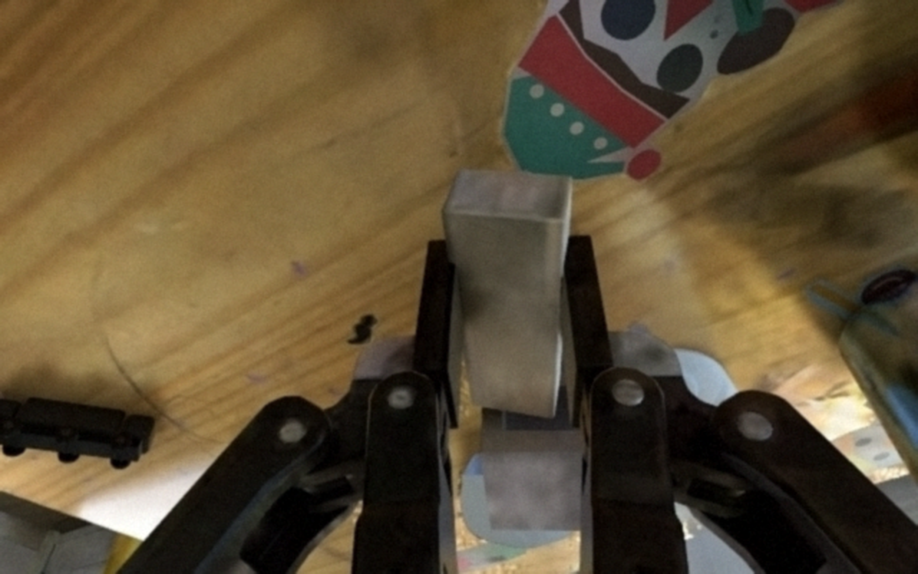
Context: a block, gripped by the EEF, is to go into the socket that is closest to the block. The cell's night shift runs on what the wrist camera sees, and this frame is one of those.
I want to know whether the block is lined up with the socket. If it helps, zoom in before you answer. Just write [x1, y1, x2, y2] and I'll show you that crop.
[290, 70, 700, 480]
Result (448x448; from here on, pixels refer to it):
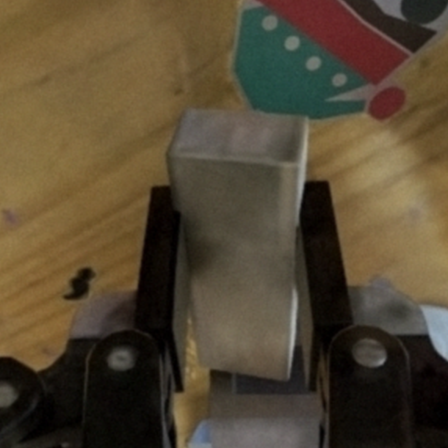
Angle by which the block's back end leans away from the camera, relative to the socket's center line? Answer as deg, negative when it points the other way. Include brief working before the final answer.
If it were straight, the block would be seen about 36° from end-on
It's seen about 32° from end-on
Its back end leans 36 - 32 = 4° towards the camera, so its leading end points away from the camera
=> -4
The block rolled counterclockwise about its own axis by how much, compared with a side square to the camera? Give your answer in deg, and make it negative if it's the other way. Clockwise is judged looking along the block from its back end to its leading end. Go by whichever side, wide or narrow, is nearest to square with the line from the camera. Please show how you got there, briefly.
Across its leading end, its midline runs from [203, 344] to [292, 358]
Square to the camera, that would run from [202, 352] to [292, 350]
So it's rolled about 12° clockwise
=> -12
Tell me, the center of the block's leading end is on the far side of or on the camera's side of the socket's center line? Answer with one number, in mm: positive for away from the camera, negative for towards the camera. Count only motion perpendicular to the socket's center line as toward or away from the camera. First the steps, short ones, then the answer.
Leading end at [247, 351], socket at [279, 369]
Gap along the axis ≈ 4.1 mm
Pushed straight in, it lands at [247, 360]
Its miss has a component of 9.0 px away from the camera
Scale that way ≈ 3.04 px/mm
Offset = 9.0 / 3.04 = 3.0 mm
=> 3.0
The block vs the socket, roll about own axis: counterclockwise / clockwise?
clockwise
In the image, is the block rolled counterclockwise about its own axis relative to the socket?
no
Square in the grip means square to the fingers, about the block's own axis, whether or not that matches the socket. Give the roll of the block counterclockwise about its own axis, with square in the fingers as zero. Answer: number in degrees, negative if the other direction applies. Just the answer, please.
-11
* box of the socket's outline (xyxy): [232, 344, 330, 394]
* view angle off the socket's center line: 34°
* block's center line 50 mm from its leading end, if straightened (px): [240, 216]
